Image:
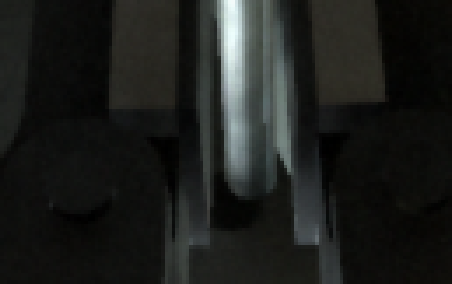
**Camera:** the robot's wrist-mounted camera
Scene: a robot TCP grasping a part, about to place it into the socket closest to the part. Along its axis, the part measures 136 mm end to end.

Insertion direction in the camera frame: [0.05, 0.75, 0.66]
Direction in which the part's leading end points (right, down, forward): [0.05, 0.76, 0.64]
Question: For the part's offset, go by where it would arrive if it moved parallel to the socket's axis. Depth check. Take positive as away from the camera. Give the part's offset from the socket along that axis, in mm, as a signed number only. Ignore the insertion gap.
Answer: +1.6
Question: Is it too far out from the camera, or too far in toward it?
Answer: Too far out from the camera, 1.6 mm.
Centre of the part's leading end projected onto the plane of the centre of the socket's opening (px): (251, 187)
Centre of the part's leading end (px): (251, 178)
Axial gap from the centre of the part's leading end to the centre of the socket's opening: 1.7 mm
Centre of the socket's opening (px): (229, 200)
